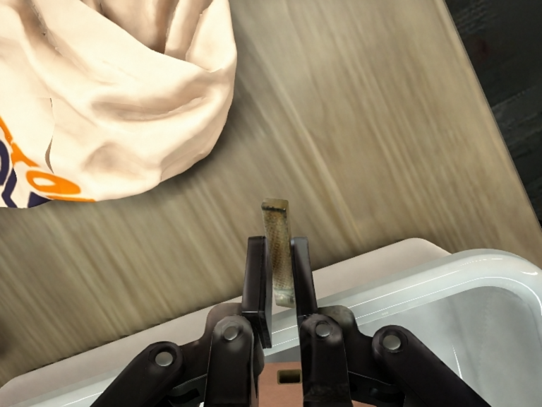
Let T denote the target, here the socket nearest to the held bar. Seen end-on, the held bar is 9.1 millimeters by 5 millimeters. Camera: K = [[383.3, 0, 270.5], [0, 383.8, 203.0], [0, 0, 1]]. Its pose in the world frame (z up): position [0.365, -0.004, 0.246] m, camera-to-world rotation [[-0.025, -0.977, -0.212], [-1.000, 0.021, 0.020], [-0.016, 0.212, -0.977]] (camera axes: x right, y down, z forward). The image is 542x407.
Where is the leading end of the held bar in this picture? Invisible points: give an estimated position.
[286, 302]
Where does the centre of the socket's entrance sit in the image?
[289, 376]
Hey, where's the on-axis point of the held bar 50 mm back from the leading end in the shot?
[277, 223]
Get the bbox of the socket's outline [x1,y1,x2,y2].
[279, 370, 300, 383]
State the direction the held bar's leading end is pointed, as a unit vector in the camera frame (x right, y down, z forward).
[0.10, 0.75, 0.66]
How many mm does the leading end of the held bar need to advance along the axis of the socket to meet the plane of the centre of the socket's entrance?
60.1 mm
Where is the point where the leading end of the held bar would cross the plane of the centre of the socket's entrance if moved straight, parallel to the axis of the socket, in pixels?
[293, 380]
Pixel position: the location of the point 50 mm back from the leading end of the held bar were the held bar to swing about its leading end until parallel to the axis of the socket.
[278, 211]
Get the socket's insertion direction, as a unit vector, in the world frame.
[-0.93, -0.05, -0.36]
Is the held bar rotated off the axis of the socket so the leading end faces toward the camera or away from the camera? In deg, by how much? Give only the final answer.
Away, 8°
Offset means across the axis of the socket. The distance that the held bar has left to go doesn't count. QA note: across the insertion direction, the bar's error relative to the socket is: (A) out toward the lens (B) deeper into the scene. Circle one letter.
A
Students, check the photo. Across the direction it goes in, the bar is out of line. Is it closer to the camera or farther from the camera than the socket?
Closer
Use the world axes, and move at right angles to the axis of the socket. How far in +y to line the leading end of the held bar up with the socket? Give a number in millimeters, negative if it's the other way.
+1.8
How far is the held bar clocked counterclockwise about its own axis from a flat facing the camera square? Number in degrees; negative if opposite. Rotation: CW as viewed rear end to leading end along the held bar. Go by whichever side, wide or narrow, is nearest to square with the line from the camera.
-19
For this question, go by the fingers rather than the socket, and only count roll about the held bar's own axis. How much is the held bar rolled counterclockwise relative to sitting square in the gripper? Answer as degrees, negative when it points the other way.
-14
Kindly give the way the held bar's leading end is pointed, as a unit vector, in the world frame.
[-0.87, -0.07, -0.48]
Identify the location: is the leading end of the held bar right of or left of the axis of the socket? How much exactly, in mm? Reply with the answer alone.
Right, 1.7 mm
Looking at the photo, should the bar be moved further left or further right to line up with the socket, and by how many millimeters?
Further left, 1.7 mm
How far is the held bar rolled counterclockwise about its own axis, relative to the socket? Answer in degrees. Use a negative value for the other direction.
-15
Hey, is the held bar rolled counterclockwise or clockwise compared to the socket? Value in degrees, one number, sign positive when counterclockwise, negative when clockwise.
-15
